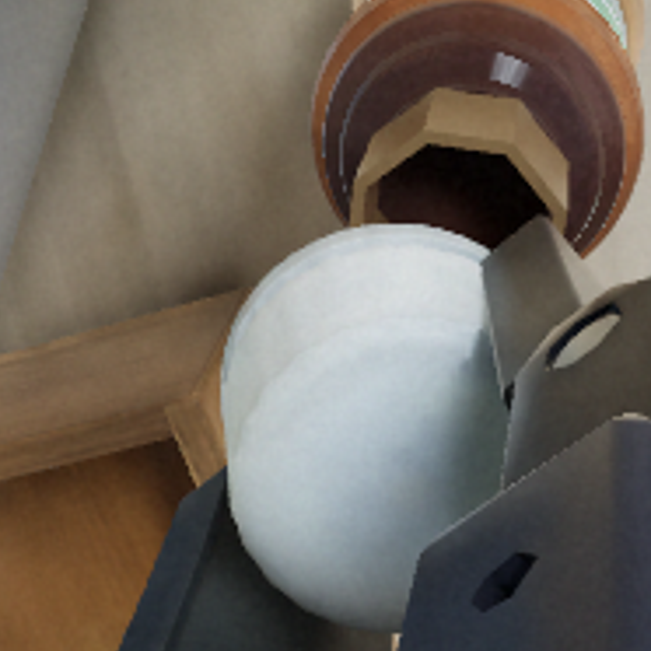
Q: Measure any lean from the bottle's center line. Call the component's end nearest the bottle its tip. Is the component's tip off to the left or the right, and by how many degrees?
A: The left, 11°
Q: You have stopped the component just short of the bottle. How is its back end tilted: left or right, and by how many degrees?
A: Right, 11°
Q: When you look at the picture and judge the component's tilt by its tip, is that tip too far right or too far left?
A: The tip is too far left.
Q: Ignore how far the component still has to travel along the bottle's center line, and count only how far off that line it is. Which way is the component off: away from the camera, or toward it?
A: away
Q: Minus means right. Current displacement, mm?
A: 3 mm
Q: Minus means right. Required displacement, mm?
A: -3 mm
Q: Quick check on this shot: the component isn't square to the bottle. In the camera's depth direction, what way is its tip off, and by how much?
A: Away from the camera, 4°
